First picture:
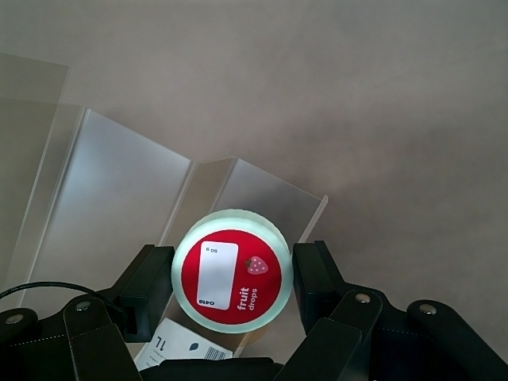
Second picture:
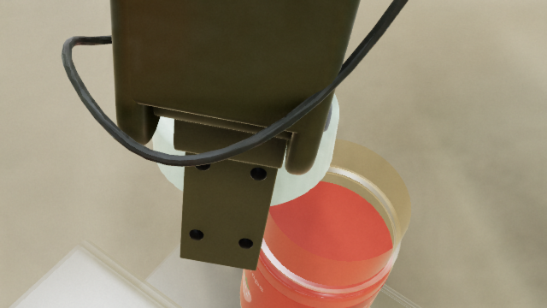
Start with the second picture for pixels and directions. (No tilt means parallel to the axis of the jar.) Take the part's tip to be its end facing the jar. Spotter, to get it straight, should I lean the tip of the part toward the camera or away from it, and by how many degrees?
Away from the camera, 7°
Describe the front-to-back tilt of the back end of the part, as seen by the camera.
Leaning away from the camera
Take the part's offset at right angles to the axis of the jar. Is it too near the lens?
No
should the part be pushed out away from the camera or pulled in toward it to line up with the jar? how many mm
pulled in toward the camera, 3 mm
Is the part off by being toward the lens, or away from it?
Away from the lens, 3 mm.
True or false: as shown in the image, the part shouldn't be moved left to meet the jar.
True
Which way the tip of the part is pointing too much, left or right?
It points too much to the right.
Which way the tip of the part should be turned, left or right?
It should be turned to the left.
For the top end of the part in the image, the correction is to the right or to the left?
right
